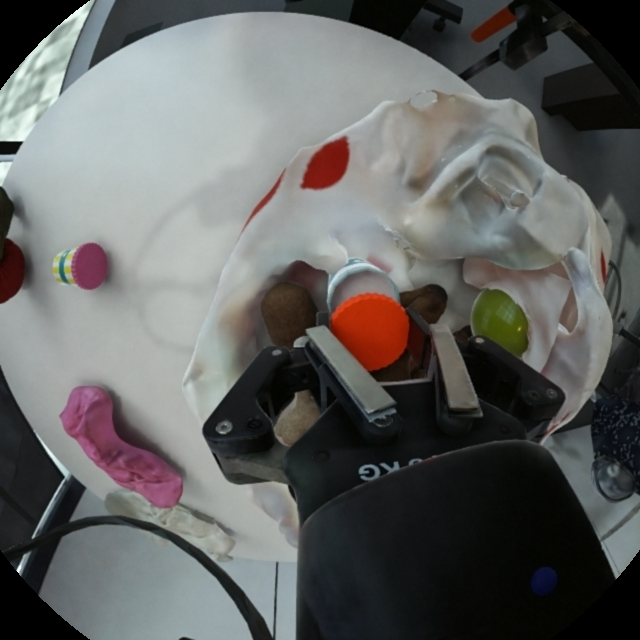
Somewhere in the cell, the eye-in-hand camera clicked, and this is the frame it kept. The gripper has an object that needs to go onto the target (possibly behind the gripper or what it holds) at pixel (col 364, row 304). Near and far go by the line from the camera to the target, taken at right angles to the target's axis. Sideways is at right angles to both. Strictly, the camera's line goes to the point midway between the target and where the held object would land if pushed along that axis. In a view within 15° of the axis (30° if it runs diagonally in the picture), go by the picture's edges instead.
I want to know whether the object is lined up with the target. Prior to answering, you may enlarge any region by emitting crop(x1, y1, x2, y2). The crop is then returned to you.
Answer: crop(270, 260, 450, 440)
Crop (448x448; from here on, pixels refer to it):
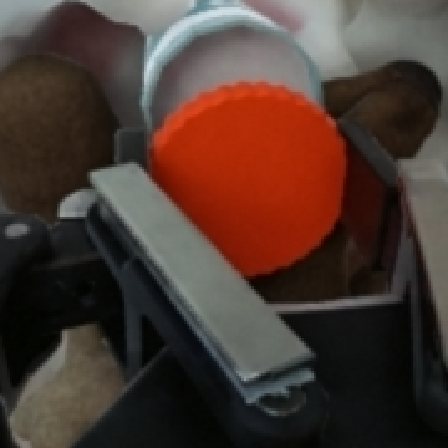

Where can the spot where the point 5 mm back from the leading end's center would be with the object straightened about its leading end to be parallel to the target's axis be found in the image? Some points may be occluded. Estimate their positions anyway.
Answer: (248, 186)

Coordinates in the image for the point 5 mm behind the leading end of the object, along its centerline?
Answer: (248, 186)

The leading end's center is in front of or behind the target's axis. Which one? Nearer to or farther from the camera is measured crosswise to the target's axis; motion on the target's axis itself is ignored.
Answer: behind

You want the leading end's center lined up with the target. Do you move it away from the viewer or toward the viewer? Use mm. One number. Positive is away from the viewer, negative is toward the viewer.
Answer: -15.7

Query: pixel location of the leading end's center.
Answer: (244, 177)

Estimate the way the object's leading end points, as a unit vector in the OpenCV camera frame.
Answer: [-0.02, -0.43, 0.90]

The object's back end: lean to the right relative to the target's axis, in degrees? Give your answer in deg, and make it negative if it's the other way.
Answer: -1

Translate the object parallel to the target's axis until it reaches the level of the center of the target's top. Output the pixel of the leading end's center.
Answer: (241, 169)

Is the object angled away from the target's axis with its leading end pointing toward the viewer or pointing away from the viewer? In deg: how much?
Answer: 0°

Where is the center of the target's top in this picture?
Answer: (236, 110)
